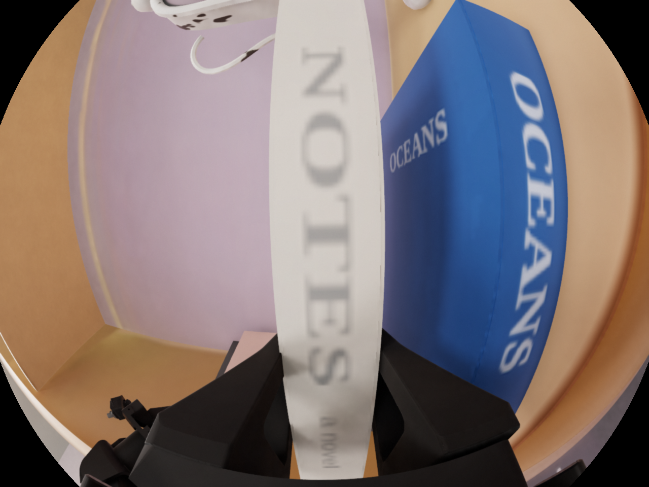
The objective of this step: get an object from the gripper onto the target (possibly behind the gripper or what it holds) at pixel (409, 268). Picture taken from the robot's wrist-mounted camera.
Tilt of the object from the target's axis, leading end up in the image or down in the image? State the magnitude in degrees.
up, 1°
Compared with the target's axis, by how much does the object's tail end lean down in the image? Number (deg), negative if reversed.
1
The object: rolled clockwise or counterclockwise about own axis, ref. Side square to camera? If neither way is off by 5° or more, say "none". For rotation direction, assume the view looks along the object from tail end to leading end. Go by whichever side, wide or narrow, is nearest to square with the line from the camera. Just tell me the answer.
clockwise
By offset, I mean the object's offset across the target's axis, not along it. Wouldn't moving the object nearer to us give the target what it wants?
Yes
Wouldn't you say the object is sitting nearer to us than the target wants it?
No
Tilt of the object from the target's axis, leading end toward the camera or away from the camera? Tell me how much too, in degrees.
toward, 1°
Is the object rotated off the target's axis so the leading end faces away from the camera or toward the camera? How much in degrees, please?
toward, 1°
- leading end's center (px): [353, 264]
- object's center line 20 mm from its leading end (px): [321, 265]
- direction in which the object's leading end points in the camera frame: [1.00, -0.02, -0.01]
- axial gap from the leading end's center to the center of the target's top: 35.0 mm
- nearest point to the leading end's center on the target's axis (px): [354, 269]
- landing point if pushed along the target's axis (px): [406, 263]
